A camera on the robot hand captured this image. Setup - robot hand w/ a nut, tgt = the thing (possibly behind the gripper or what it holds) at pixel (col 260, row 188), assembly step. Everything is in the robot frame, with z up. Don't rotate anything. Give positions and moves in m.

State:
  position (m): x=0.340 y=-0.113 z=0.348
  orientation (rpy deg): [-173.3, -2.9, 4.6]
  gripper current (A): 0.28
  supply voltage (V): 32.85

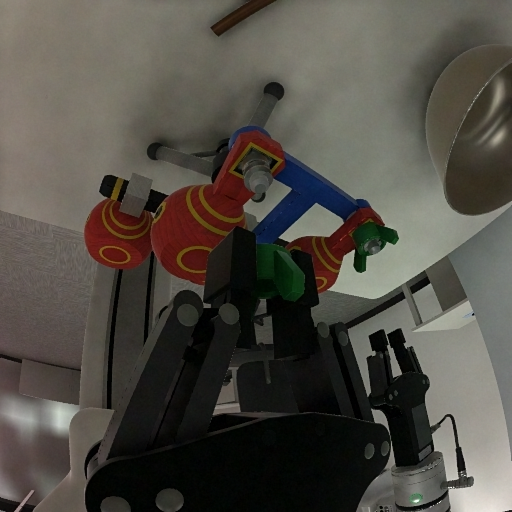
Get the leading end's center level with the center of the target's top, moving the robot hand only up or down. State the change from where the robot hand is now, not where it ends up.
x=0.000 y=0.000 z=-0.025
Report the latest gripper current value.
0.28 A
